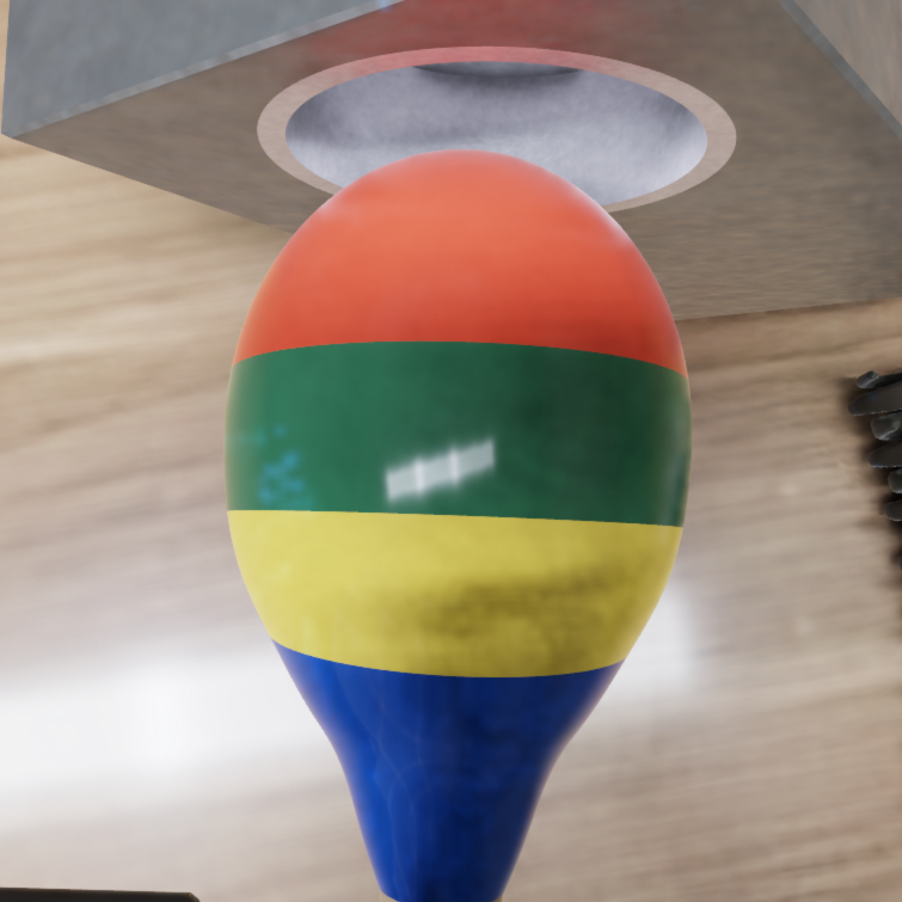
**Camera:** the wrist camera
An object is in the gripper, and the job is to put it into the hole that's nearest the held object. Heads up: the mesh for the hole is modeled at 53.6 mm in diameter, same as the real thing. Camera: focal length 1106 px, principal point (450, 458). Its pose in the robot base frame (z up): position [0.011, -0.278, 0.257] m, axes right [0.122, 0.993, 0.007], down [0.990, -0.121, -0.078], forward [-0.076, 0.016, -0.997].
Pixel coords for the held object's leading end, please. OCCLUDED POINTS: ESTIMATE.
(468, 157)
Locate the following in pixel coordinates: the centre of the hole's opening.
(494, 151)
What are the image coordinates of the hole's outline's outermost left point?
(288, 146)
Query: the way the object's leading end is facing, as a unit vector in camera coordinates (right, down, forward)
[0.04, -1.00, 0.02]
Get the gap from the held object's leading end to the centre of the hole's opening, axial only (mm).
2
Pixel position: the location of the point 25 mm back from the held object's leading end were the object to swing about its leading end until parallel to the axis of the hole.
(462, 354)
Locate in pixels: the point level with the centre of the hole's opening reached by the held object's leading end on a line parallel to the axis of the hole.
(468, 139)
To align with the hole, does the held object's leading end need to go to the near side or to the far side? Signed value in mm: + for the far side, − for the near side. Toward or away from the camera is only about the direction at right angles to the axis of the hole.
4
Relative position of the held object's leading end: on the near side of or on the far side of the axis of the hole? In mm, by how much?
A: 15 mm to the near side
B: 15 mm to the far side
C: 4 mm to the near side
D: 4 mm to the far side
C
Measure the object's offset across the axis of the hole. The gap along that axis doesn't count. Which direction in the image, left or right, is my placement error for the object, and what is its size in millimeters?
Left, 3 mm
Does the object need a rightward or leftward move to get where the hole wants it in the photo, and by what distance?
Rightward, 3 mm
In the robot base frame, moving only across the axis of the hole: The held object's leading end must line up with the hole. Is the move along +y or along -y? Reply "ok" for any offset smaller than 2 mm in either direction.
+y
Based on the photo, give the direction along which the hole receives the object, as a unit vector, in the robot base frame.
[-0.99, 0.15, 0.00]
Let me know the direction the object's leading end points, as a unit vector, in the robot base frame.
[-0.99, 0.16, 0.06]
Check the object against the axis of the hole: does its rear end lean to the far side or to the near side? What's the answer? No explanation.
Far side
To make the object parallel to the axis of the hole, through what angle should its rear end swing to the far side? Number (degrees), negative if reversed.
-3
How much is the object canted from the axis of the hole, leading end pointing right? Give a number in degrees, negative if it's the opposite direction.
0
